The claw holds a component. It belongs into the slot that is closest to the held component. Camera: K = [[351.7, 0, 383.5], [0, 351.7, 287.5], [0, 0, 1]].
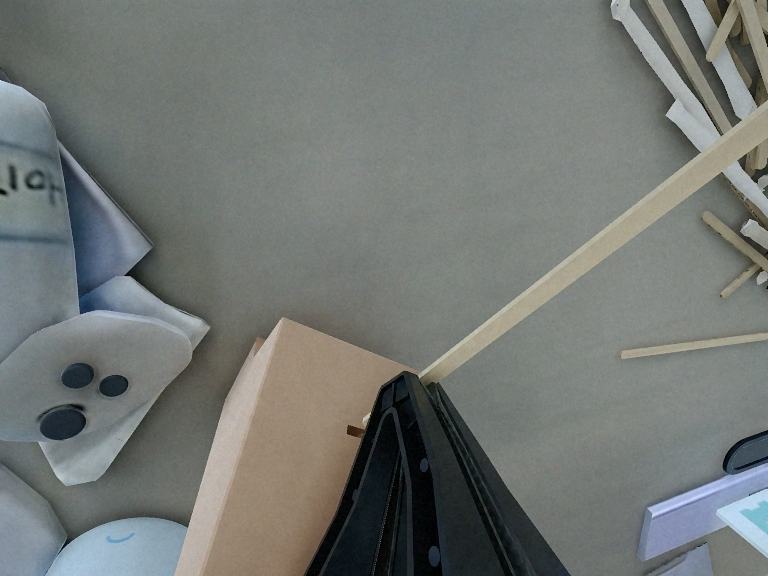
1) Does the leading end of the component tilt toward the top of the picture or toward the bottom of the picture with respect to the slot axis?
Down
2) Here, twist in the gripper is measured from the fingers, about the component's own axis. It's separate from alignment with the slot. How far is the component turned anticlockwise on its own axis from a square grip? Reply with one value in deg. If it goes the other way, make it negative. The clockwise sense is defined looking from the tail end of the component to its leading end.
-1
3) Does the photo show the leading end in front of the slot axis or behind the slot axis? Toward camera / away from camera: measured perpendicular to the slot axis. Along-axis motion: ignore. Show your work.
Leading end at (366, 425), slot at (356, 432)
Gap along the axis ≈ 11.1 mm
Pushed straight in, it lands at (350, 435)
Its miss has a component of 7.4 px toward the viewer
Scale that way ≈ 2.47 px/mm
Offset = 7.4 / 2.47 = 3.0 mm
Answer: In front
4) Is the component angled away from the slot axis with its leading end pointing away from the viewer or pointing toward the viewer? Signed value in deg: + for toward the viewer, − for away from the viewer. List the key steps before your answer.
Leading end at (366, 425)
50 mm back along its center line: (479, 339)
If it were straight, that would be at (472, 358)
The difference has a component of 19.2 px away from the viewer
At about 2.23 px/mm, that's 19.2 / 2.23 = 8.6 mm
Its tail end leans asin(8.6 / 50) = 10° that way, so its leading end points toward the viewer
Answer: 10
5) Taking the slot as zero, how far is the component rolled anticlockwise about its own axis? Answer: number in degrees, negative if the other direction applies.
1
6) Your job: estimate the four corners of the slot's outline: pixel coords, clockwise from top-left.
(347, 424), (366, 430), (365, 439), (346, 434)
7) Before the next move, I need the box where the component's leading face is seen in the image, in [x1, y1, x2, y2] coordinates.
[360, 421, 372, 429]
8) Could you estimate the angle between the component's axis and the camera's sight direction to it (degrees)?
46
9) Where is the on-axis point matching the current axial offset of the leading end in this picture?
(372, 422)
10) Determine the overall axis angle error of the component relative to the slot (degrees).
11
